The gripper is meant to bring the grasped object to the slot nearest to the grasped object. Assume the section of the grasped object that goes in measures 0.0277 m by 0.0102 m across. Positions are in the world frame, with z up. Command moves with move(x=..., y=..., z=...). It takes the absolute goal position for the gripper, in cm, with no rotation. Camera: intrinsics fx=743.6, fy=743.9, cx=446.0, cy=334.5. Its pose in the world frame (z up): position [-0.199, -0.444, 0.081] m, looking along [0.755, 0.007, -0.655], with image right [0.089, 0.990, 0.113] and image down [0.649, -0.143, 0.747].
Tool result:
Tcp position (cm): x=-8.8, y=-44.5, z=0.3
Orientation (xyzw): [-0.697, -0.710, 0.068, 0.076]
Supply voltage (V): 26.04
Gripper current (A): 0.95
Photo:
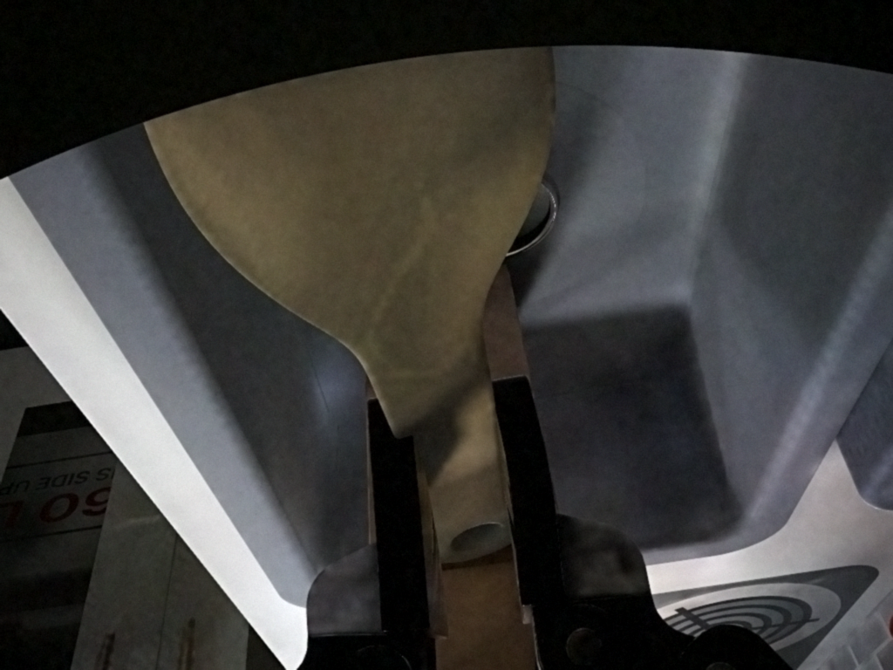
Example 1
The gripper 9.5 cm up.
move(x=-8.8, y=-44.5, z=9.8)
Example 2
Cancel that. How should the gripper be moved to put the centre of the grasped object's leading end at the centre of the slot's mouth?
move(x=-8.4, y=-44.9, z=0.3)
